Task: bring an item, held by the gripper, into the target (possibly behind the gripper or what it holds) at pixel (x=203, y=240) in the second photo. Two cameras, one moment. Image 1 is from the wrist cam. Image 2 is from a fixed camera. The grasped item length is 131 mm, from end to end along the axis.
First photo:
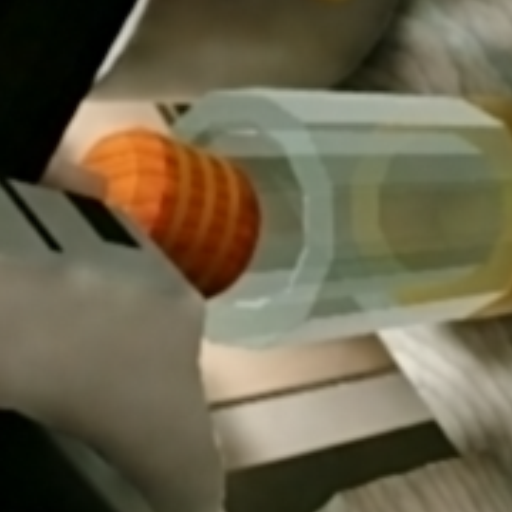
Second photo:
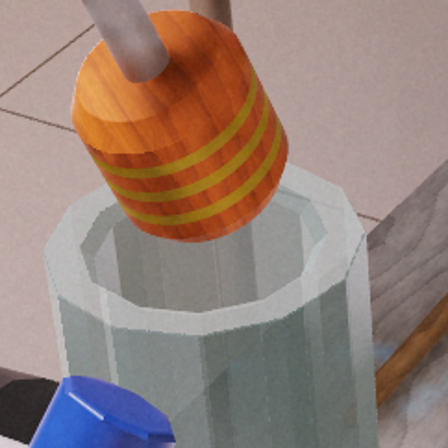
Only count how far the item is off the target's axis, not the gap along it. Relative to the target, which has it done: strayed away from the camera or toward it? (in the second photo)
away

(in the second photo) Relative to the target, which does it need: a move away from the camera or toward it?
toward

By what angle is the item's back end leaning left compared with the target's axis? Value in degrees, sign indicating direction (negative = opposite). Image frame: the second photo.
17

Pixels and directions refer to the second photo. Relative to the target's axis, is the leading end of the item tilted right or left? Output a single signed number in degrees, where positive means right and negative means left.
17

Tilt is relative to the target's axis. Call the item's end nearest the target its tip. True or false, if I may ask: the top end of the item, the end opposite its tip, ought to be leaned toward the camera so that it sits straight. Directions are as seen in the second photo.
False

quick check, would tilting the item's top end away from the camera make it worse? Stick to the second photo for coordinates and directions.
no
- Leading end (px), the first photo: (220, 238)
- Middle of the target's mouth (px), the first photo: (232, 219)
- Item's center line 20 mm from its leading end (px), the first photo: (126, 205)
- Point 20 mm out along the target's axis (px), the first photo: (148, 224)
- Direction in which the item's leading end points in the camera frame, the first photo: [0.80, 0.29, 0.53]
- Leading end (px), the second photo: (213, 187)
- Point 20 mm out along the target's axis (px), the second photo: (190, 122)
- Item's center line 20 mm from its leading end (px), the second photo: (162, 93)
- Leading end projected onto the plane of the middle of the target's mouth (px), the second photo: (217, 223)
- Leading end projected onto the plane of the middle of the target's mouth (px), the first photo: (246, 236)

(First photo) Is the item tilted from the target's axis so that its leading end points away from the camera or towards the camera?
Towards

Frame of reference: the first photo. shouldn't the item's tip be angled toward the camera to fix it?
no
